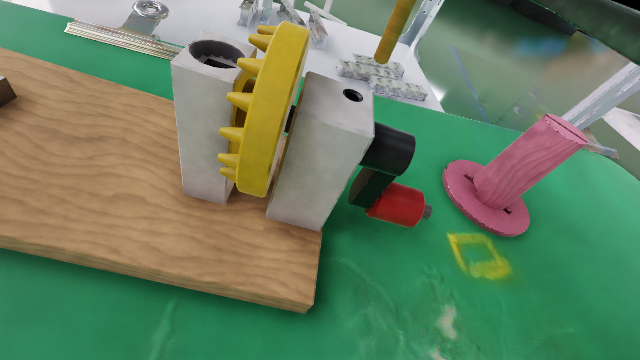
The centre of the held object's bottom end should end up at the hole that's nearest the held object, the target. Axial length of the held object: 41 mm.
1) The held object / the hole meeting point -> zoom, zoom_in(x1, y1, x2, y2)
zoom_in(250, 0, 440, 190)
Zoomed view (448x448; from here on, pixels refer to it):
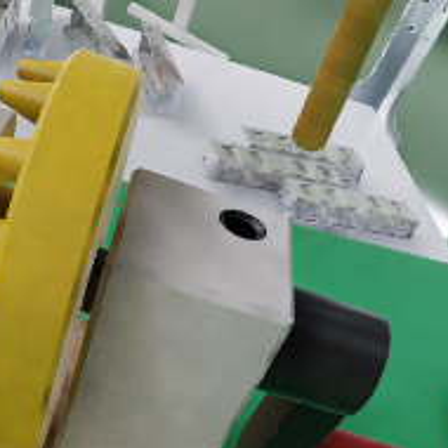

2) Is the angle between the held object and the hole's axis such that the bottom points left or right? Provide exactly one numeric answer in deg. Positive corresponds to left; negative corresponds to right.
-2

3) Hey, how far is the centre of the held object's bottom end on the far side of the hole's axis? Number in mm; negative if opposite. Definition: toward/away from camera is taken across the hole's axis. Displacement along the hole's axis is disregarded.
-0.3

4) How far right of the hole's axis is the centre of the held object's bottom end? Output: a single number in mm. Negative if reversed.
3.5

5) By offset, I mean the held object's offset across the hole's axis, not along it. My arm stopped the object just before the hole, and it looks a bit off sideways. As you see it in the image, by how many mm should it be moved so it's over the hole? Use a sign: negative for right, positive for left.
+3.5 mm
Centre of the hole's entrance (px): (243, 224)
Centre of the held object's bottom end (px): (305, 145)
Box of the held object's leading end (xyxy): [288, 135, 322, 155]
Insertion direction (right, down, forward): [-0.29, 0.63, 0.72]
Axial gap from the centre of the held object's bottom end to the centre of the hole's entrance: 14.8 mm
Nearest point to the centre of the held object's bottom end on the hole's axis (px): (283, 134)
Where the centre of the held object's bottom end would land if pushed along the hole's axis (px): (263, 234)
